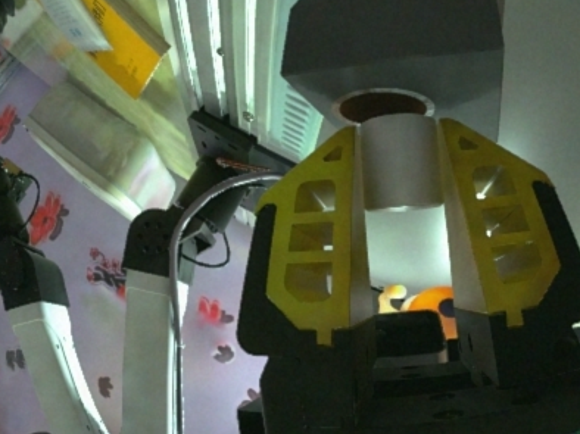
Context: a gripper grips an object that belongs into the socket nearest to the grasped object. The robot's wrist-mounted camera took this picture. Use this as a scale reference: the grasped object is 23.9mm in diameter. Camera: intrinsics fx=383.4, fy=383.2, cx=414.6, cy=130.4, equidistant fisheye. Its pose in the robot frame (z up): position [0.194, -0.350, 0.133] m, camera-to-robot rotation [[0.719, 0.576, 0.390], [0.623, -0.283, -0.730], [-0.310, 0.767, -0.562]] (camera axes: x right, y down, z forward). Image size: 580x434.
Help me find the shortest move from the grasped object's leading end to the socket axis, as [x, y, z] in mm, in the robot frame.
[-3.4, -2.7, 1.6]

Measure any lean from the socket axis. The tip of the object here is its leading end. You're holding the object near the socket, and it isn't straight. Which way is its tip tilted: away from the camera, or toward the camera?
toward

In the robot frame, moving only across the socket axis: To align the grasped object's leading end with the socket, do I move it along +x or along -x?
-x

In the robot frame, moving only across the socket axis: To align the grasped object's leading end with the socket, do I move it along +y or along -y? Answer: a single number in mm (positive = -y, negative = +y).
2.7

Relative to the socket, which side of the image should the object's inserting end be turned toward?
Right

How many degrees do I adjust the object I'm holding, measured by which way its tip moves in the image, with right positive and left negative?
4°

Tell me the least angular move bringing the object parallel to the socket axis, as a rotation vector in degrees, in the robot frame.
[-2, -6, 1]

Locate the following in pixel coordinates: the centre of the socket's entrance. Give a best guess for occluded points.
[383, 111]

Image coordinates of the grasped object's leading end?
[397, 125]

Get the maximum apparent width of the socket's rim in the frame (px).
88 px

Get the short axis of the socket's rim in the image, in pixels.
35 px

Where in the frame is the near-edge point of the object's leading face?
[398, 114]

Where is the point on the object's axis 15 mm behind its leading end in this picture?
[401, 173]

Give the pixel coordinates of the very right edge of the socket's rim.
[427, 110]

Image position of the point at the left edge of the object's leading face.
[359, 128]

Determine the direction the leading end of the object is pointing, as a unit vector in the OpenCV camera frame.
[-0.09, -0.96, 0.25]

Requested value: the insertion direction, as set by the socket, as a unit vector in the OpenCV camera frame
[-0.03, -0.94, 0.34]

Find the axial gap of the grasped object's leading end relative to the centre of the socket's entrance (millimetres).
5.0 mm

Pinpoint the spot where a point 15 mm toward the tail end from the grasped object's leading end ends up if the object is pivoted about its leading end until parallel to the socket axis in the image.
[398, 172]

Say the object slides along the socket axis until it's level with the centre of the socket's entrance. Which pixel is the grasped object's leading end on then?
[397, 110]
